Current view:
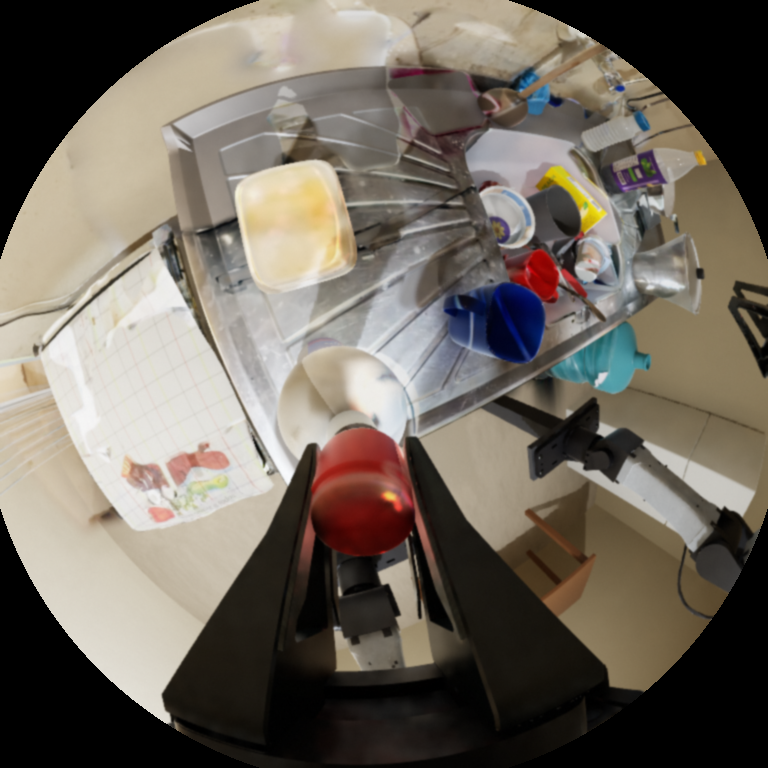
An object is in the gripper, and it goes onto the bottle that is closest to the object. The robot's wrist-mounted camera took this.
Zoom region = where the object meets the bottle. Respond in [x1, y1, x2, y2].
[280, 380, 470, 570]
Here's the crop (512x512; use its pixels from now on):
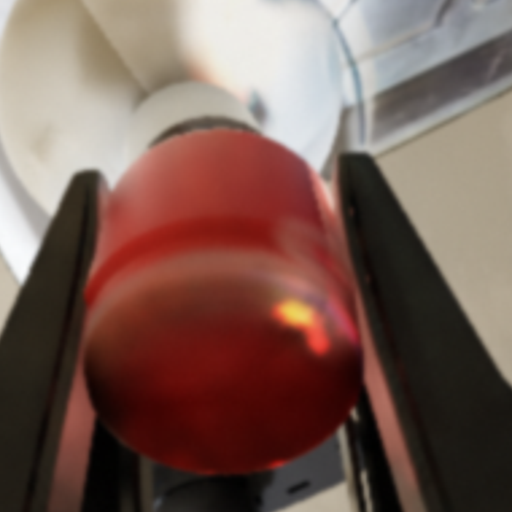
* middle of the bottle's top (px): [207, 187]
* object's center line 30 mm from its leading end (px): [225, 397]
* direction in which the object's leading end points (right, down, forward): [-0.08, -0.24, 0.97]
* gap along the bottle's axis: 18.7 mm
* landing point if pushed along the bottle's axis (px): [196, 167]

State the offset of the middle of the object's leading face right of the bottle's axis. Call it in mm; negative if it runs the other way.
-0.5

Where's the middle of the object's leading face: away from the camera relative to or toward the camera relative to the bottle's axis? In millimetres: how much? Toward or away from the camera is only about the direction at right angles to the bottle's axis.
toward, 3.7 mm

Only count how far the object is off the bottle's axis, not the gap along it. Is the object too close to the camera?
Yes.

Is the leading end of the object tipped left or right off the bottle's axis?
right

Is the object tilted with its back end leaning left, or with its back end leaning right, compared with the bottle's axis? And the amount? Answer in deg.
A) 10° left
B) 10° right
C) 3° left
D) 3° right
A
